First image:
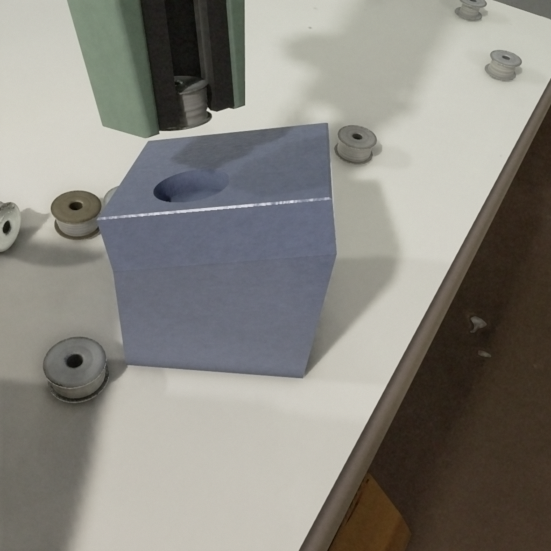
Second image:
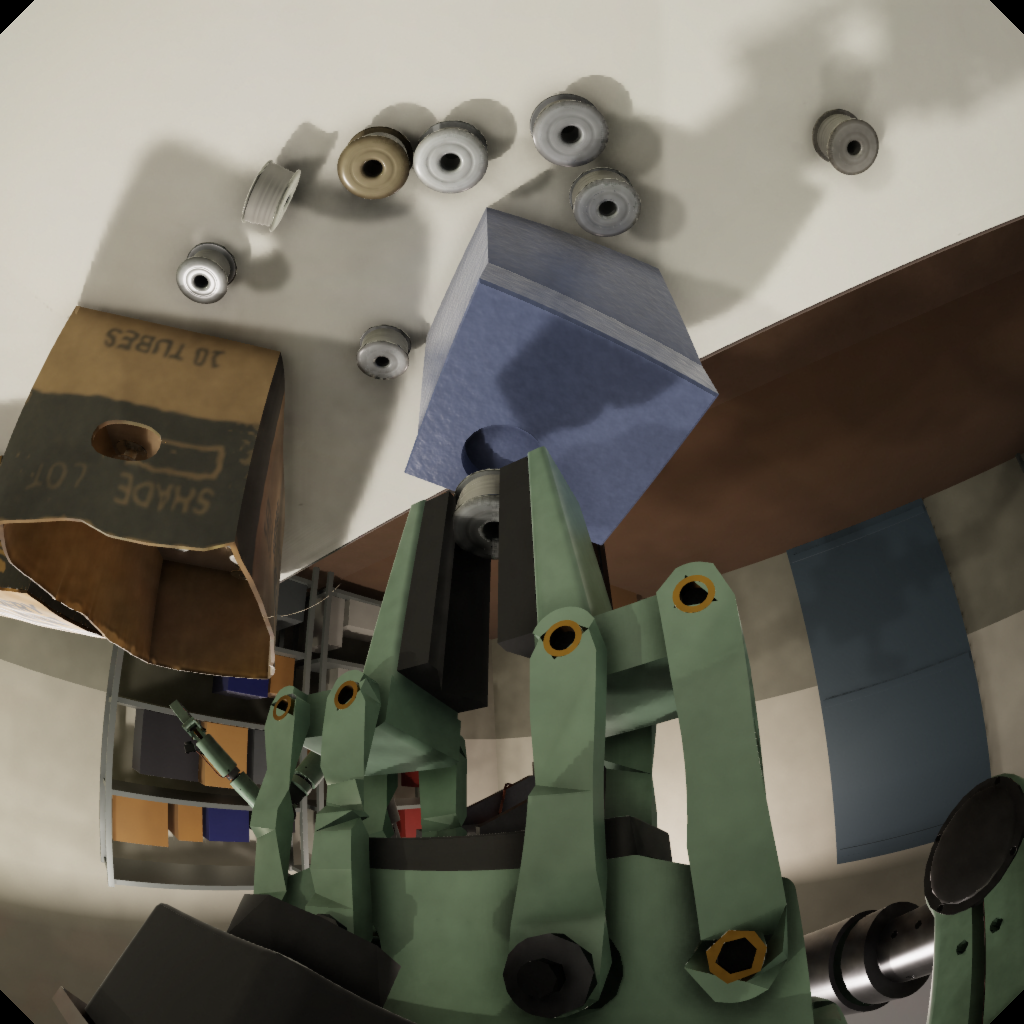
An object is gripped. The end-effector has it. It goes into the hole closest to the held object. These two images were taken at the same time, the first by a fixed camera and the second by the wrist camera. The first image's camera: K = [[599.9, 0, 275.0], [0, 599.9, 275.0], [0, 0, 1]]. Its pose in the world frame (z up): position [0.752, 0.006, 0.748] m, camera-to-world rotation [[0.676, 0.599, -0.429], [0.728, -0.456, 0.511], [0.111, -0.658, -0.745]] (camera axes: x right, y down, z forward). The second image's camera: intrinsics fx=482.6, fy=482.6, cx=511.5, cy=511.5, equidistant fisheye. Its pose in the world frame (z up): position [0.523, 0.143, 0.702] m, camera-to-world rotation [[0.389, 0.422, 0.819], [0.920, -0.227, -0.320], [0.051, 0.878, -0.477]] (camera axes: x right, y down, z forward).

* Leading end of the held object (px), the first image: (176, 122)
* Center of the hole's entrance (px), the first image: (191, 185)
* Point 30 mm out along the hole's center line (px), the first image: (171, 92)
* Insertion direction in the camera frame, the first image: [0.12, 0.84, 0.54]
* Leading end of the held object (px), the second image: (495, 500)
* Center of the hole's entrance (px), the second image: (502, 460)
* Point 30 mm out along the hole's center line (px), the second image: (492, 530)
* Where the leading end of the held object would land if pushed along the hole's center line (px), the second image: (502, 455)
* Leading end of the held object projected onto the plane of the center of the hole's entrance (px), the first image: (190, 183)
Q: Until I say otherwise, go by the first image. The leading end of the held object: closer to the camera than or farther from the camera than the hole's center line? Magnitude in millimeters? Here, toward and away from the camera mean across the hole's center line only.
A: Farther, 1.8 mm
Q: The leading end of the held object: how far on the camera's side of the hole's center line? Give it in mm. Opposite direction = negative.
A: -1.8
